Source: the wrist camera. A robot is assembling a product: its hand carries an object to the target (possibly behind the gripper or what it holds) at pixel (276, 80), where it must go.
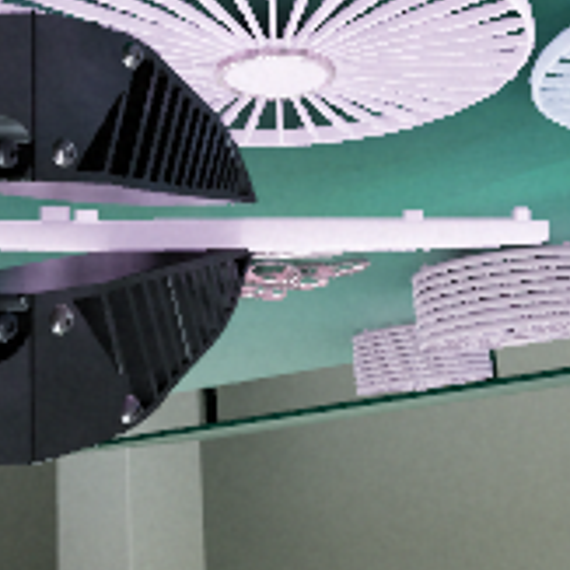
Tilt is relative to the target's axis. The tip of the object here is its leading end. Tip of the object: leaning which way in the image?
Right
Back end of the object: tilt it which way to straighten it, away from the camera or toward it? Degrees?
Toward the camera, 13.6°
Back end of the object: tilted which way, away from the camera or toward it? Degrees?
Away from the camera, 13.6°
